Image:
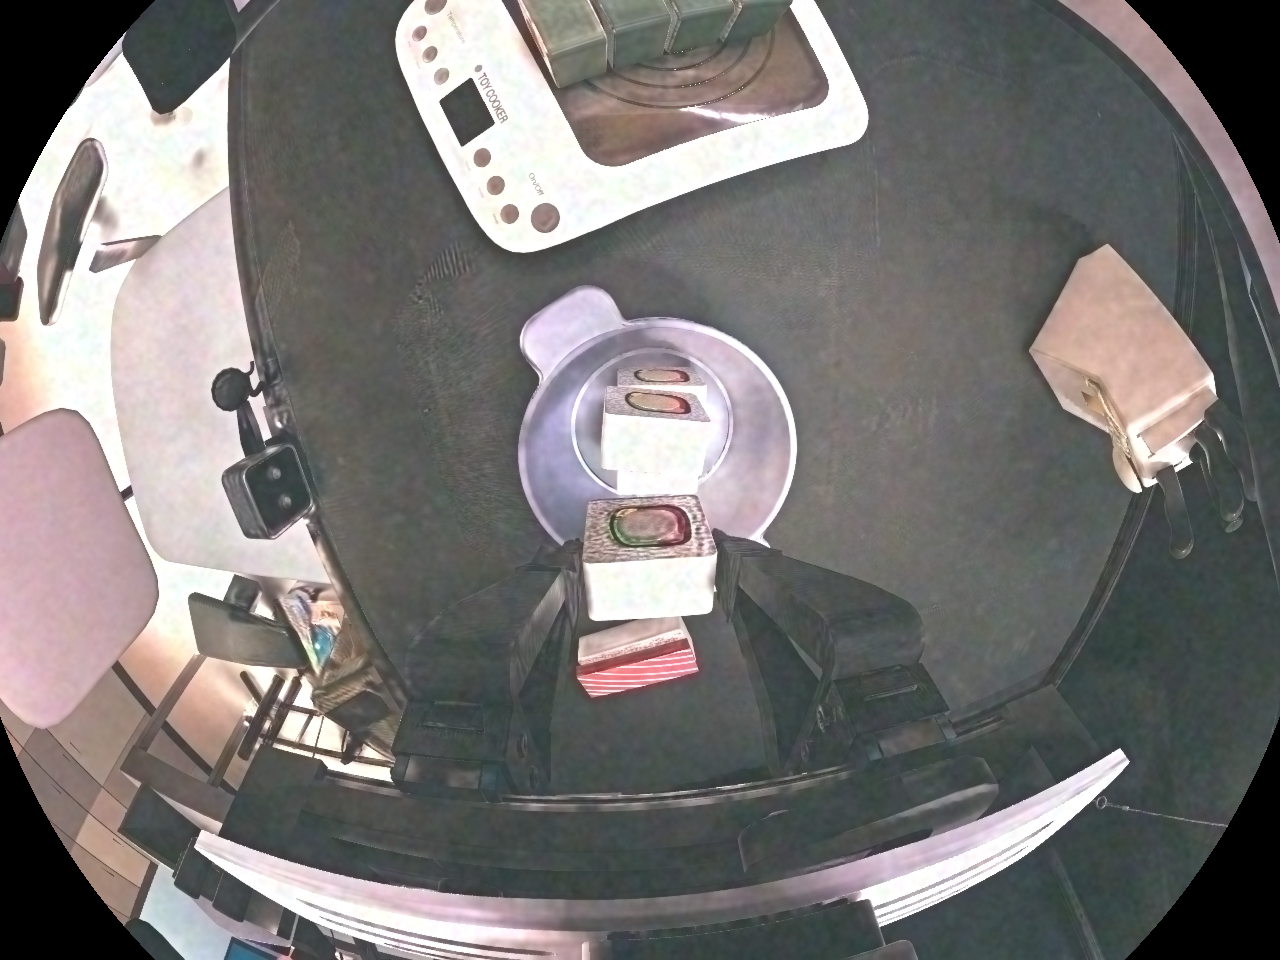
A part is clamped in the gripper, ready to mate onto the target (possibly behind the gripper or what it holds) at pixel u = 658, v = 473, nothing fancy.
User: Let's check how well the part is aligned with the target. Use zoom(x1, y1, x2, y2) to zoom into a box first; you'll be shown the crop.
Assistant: zoom(540, 390, 770, 620)
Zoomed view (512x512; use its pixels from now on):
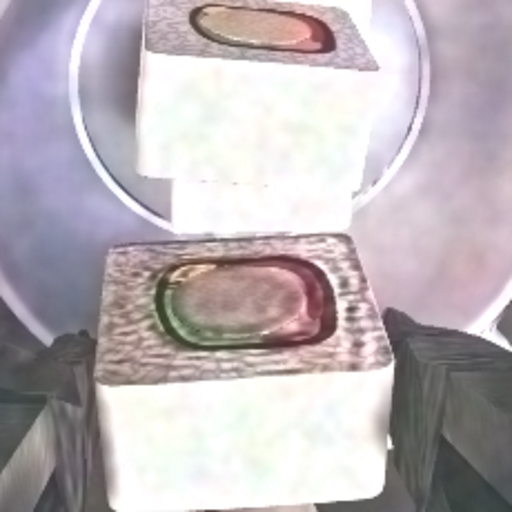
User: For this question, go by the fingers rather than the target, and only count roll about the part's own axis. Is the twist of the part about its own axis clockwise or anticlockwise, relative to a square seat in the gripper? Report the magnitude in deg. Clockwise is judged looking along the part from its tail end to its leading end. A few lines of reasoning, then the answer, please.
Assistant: Across its leading end, its midline runs from (114, 301) to (346, 289)
Square in the fingers, that would run from (114, 300) to (346, 291)
So it's rolled about 1° anticlockwise
=> anticlockwise, 1 degree
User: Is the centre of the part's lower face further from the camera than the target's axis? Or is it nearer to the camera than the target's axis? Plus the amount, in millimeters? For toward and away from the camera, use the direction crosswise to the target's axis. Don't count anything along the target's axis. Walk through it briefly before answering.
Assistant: Leading end at (231, 296), target at (264, 186)
Gap along the axis ≈ 48.6 mm
Pushed straight on, it lands at (215, 166)
Its miss has a component of 28.1 px nearer to the camera
Scale that way ≈ 4.53 px/mm
Offset = 28.1 / 4.53 = 6.2 mm
=> nearer, 6.2 mm
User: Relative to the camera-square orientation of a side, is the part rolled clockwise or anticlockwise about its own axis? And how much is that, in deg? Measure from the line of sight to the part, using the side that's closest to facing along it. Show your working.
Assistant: Across its leading end, its midline runs from (114, 301) to (346, 289)
Square to the camera, that would run from (116, 310) to (346, 280)
So it's rolled about 5° clockwise
=> clockwise, 5 degrees
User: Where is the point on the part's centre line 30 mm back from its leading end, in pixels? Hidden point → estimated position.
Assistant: (246, 412)
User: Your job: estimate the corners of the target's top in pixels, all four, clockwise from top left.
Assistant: (173, 138), (356, 135), (350, 231), (175, 235)
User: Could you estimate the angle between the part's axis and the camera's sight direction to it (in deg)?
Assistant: 31 degrees
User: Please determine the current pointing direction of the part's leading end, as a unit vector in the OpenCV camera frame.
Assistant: [-0.06, -0.44, 0.90]
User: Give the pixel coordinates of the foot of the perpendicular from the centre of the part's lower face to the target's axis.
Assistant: (293, 318)
